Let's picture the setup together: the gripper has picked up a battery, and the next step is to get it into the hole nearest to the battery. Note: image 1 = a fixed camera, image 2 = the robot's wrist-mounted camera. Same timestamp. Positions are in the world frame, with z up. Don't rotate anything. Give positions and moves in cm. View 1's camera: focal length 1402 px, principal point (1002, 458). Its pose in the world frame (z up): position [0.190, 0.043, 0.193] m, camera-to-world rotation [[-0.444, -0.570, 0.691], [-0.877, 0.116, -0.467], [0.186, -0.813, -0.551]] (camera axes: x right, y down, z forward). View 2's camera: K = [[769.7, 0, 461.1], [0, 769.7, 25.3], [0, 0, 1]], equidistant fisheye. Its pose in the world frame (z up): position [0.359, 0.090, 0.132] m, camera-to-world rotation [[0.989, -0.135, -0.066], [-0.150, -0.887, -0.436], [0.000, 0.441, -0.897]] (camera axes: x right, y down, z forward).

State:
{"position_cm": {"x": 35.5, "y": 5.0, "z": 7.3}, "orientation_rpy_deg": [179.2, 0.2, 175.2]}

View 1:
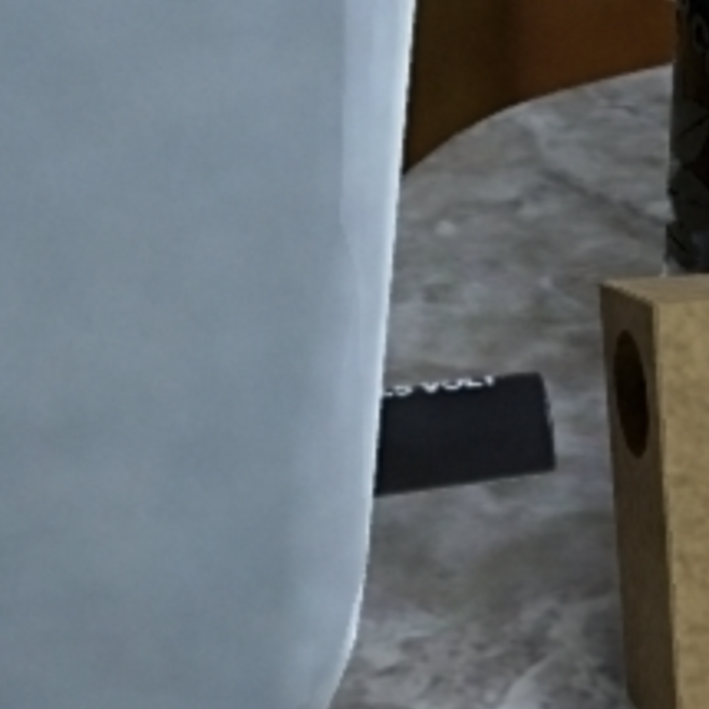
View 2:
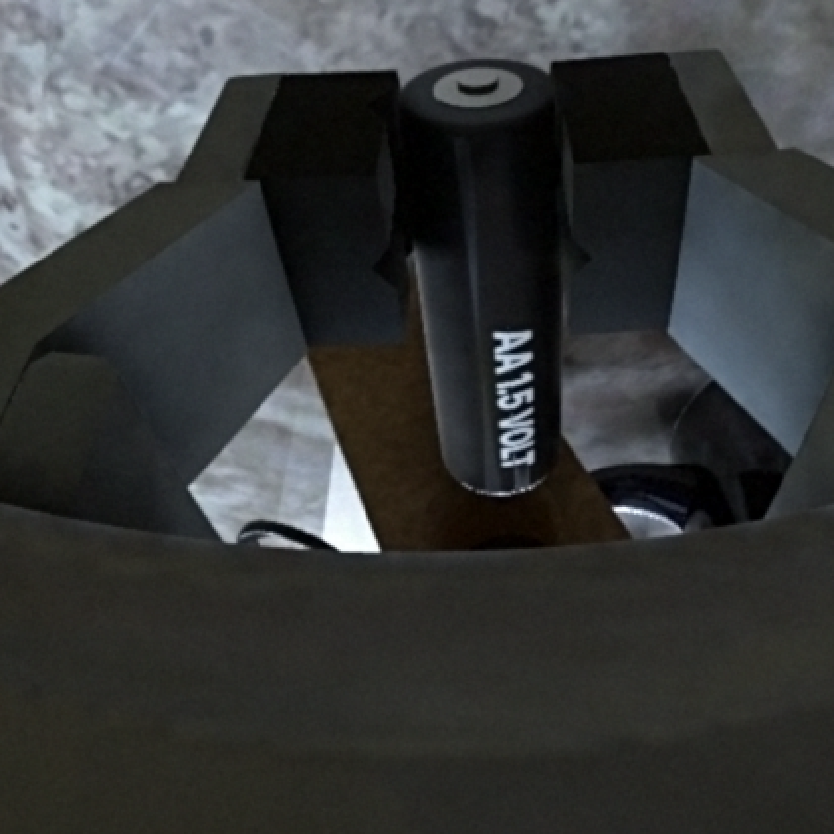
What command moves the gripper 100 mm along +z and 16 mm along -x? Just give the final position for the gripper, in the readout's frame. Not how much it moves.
{"x": 33.9, "y": 5.0, "z": 17.3}
